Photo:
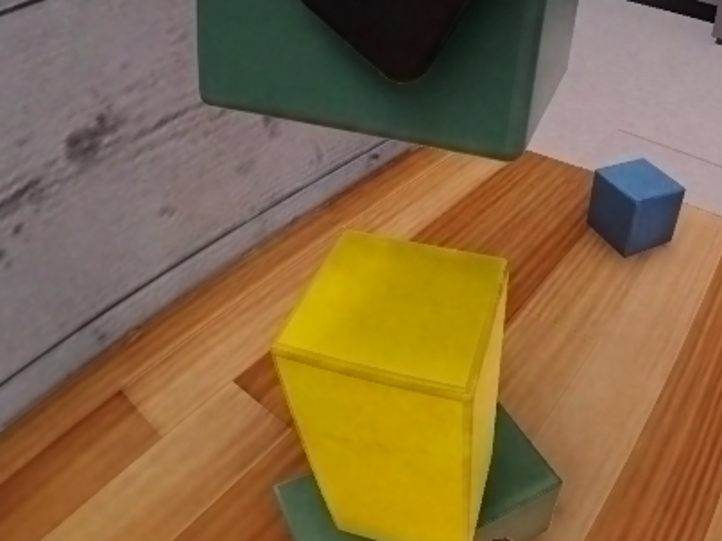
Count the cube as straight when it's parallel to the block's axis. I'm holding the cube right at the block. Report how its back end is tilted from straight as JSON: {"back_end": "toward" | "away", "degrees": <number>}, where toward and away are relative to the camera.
{"back_end": "away", "degrees": 6}
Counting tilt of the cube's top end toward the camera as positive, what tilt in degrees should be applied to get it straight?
6°
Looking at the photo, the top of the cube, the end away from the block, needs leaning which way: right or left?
left
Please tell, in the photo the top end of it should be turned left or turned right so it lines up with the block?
left
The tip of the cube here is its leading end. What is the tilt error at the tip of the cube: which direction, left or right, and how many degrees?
Left, 4°
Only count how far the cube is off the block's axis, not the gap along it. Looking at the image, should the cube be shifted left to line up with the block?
Yes
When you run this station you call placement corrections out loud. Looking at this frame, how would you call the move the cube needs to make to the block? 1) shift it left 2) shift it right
1
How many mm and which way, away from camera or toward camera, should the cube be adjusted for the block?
7.4 mm away from the camera.
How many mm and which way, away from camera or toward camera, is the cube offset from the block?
7.4 mm toward the camera.
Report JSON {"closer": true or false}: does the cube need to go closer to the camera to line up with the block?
{"closer": false}
